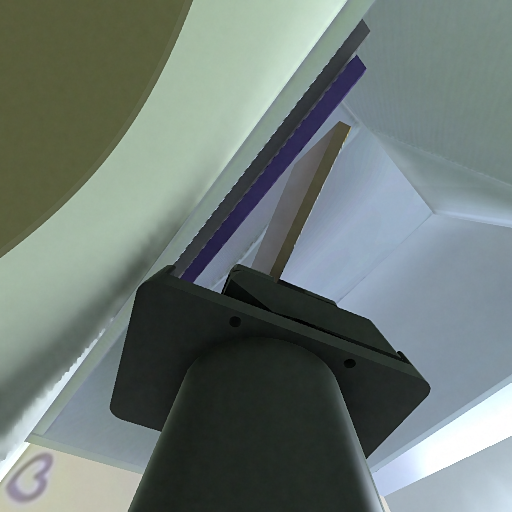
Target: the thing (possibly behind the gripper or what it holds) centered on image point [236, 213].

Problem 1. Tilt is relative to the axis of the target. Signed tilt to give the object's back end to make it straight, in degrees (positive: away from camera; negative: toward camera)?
+11°
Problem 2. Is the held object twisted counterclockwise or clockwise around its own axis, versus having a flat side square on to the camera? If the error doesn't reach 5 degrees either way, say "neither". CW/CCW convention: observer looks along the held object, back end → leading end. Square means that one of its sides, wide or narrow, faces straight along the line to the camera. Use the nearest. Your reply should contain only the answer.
counterclockwise
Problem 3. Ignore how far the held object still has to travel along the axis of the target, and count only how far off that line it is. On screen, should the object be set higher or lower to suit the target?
higher
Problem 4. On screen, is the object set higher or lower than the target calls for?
lower
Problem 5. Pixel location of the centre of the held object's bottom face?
(261, 258)
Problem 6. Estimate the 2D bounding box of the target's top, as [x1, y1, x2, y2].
[145, 70, 368, 343]
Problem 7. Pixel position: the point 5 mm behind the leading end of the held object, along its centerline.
(265, 260)
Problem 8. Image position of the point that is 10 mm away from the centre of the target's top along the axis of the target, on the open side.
(244, 220)
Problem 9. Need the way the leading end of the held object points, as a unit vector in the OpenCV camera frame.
[-0.93, -0.37, -0.08]
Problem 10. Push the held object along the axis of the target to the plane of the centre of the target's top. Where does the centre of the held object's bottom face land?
(223, 230)
